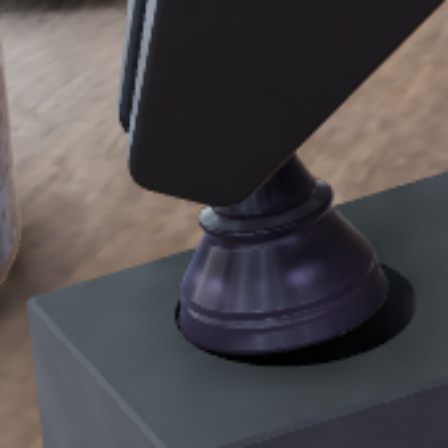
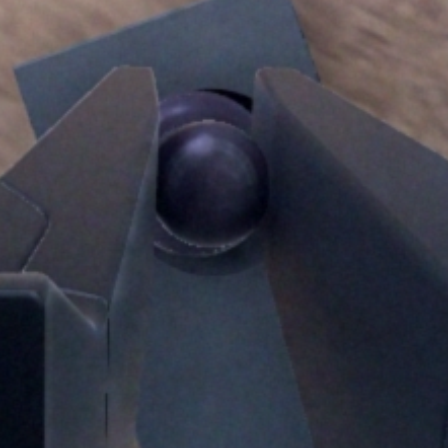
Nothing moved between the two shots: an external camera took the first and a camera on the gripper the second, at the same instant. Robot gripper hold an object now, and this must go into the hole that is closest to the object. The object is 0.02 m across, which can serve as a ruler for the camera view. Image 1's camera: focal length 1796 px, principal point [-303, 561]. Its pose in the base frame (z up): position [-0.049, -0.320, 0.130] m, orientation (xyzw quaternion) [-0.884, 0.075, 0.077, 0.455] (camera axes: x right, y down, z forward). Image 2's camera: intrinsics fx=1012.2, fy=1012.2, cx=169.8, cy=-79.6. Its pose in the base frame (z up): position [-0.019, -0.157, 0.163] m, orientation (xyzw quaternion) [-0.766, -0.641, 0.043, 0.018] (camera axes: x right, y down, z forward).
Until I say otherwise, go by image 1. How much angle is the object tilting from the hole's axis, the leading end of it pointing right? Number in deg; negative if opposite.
7.2
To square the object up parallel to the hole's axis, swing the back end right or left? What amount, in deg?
7.2° right
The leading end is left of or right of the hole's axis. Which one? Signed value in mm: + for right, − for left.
-1.1
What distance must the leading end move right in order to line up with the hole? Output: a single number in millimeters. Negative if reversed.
1.1
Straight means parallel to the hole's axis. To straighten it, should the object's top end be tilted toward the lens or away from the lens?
Toward the lens, 3.4 degrees.
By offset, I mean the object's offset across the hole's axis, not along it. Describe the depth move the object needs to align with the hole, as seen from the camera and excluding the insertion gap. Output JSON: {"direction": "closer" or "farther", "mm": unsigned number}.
{"direction": "farther", "mm": 2.2}
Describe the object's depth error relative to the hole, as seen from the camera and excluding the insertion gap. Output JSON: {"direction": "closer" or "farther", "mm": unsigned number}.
{"direction": "closer", "mm": 2.2}
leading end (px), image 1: [282, 305]
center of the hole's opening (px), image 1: [293, 306]
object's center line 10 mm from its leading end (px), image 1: [266, 214]
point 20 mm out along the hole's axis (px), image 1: [290, 121]
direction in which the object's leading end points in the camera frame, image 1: [0.31, 0.82, 0.48]
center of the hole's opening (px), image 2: [211, 181]
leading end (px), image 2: [194, 172]
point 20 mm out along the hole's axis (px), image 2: [210, 214]
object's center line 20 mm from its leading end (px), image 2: [205, 180]
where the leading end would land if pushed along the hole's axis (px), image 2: [195, 170]
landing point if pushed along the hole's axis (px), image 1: [282, 317]
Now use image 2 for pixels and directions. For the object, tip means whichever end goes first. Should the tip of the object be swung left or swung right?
It should be swung right.
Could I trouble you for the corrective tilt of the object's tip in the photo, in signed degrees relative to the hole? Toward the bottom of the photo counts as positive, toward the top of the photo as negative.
-6.7°
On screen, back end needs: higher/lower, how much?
Lower, 6.7°
